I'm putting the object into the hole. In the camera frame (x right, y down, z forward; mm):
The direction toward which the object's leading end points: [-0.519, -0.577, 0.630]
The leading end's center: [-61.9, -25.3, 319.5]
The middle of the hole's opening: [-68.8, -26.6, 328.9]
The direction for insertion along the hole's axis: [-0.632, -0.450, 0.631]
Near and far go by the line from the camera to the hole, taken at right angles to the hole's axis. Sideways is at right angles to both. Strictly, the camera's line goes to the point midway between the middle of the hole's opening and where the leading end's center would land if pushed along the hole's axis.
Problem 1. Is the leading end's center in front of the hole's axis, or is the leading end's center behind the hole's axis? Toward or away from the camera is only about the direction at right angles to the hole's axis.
in front

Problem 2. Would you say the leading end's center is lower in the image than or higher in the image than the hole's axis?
higher

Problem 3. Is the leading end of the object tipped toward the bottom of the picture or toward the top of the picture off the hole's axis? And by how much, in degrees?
10 deg up
